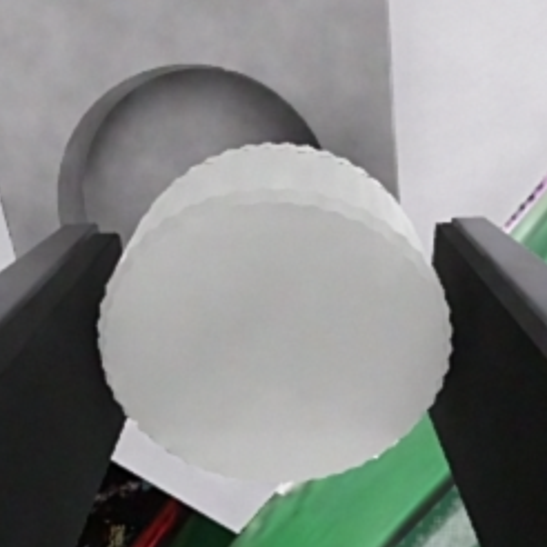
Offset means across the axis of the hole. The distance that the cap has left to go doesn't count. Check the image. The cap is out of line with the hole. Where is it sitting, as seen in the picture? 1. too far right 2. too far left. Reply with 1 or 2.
1
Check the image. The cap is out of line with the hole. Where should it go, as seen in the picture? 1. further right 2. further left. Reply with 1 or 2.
2
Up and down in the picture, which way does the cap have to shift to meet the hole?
Up
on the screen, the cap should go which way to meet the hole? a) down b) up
b
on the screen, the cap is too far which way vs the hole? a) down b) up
a
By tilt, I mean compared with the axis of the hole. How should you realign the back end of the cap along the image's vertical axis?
Tilt it up
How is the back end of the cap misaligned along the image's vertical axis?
Tilted down
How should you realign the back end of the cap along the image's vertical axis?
Tilt it up
